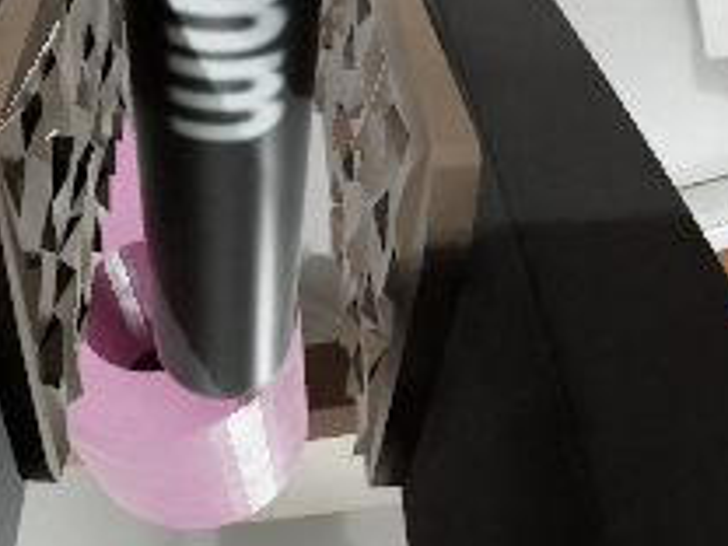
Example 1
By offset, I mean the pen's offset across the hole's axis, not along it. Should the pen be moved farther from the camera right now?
Yes
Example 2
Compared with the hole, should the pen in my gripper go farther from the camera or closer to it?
It should go farther from the camera.
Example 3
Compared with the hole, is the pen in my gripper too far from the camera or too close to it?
It's too close to the camera.
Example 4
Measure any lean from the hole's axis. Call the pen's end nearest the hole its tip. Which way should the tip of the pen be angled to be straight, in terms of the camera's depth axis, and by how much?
Away from the camera, 5°
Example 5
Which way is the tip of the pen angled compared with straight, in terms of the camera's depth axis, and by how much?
Toward the camera, 5°
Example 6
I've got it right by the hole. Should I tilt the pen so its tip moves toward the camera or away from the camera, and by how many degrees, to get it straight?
Tip away from the camera, 5°
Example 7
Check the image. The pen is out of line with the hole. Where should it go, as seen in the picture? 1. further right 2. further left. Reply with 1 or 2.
2
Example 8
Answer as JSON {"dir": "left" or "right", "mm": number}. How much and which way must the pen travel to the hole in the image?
{"dir": "left", "mm": 6.7}
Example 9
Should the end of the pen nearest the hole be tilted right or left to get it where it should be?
right
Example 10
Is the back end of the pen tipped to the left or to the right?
right
